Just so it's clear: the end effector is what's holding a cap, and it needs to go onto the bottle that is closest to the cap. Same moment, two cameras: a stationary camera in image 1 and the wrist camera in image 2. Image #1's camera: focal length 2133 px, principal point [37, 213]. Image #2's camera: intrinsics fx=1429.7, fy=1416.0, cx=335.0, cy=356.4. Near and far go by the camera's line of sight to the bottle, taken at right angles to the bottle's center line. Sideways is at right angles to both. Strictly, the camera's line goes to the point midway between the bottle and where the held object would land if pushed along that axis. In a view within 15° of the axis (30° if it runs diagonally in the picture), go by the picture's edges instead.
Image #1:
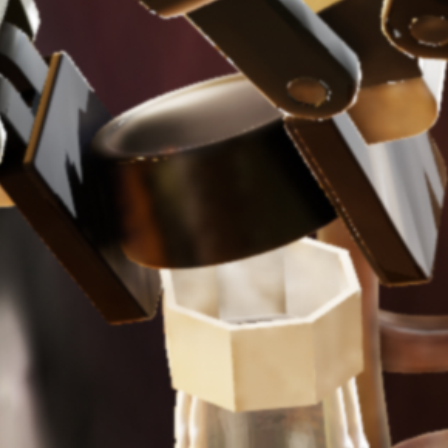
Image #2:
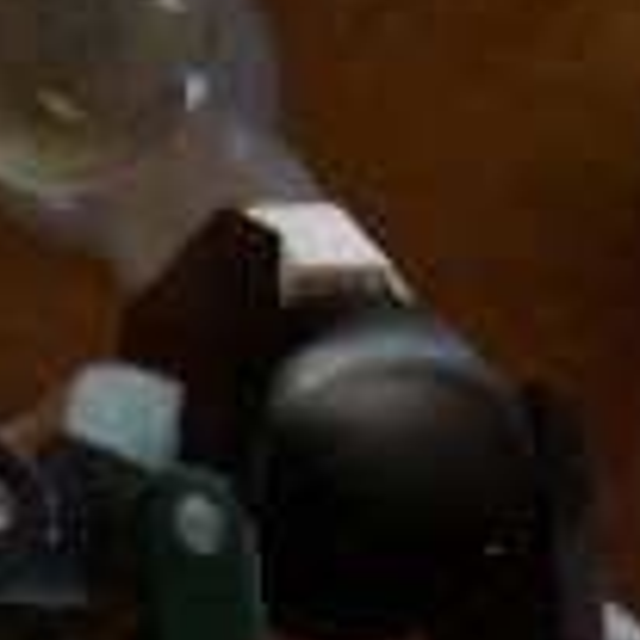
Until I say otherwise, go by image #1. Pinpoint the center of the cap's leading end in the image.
[240, 221]

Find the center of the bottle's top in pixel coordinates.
[258, 278]

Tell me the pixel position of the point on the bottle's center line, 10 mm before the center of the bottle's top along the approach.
[254, 217]

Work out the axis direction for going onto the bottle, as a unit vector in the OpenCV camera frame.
[0.10, 0.89, 0.45]

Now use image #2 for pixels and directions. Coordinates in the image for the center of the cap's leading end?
[336, 431]

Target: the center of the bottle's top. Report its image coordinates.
[318, 363]

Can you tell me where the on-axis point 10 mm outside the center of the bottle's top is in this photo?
[355, 412]

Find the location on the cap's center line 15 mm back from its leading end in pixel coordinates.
[376, 496]

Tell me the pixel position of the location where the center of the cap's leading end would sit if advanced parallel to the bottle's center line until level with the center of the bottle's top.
[297, 378]

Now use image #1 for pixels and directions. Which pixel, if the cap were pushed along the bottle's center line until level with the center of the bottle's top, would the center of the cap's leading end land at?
[244, 286]

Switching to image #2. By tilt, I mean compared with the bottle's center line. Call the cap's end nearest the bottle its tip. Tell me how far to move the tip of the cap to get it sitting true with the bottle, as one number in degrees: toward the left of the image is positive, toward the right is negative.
2°

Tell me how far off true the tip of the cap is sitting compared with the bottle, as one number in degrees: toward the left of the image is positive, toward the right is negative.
-2°

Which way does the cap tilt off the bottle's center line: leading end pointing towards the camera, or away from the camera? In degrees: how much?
Away, 15 deg

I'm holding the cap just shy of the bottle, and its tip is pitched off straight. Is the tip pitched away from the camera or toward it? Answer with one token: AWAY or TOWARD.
AWAY

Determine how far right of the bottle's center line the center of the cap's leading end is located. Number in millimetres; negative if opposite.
-3.0

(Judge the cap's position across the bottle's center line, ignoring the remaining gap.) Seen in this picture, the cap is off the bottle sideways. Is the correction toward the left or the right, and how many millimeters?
Toward the right, 3.0 mm

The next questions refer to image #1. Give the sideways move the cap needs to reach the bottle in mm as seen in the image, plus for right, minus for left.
+2.1 mm

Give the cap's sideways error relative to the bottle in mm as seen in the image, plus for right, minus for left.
-2.1 mm
